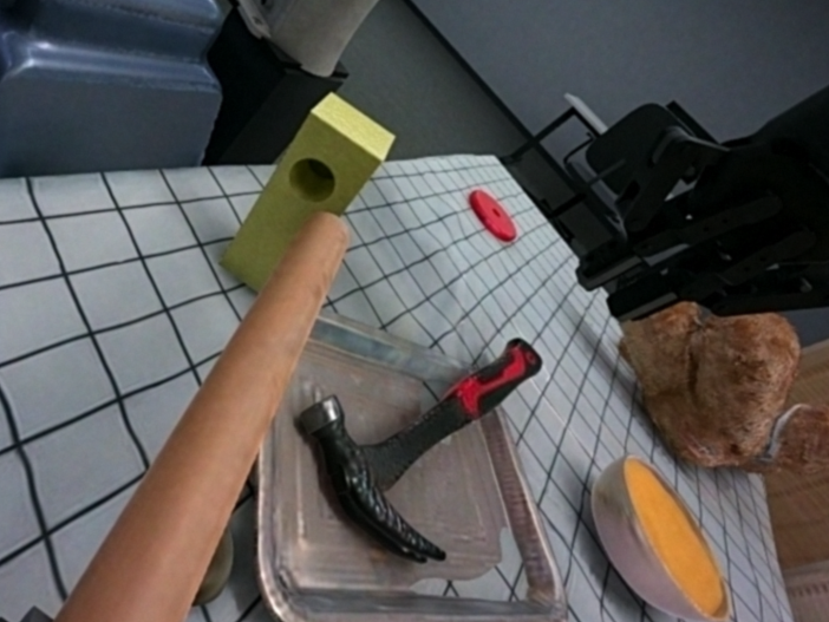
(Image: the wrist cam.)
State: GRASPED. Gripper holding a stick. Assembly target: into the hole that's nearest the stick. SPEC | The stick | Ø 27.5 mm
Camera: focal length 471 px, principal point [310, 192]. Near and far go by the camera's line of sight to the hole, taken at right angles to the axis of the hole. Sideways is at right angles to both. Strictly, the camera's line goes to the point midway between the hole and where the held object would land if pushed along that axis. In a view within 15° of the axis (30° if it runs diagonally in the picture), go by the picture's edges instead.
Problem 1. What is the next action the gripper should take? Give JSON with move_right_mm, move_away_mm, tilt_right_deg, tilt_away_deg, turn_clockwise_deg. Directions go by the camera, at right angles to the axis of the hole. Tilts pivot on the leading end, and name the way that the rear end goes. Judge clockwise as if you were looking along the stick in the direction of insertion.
{"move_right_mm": -23.4, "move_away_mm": -6.8, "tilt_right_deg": -1, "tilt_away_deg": -1, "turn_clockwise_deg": 0}
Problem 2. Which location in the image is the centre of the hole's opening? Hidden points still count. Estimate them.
[311, 180]
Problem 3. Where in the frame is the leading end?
[326, 232]
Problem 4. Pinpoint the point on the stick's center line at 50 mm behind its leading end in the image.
[297, 288]
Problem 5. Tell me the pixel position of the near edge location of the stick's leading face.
[338, 215]
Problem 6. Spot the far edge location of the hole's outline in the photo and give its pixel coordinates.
[301, 198]
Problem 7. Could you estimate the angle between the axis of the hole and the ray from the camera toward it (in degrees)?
31 degrees
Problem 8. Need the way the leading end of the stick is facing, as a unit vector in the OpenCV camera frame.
[0.30, -0.45, 0.84]
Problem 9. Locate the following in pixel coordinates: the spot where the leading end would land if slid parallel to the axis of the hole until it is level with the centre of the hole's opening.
[338, 209]
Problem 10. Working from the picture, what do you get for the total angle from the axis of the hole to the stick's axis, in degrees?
1 degree
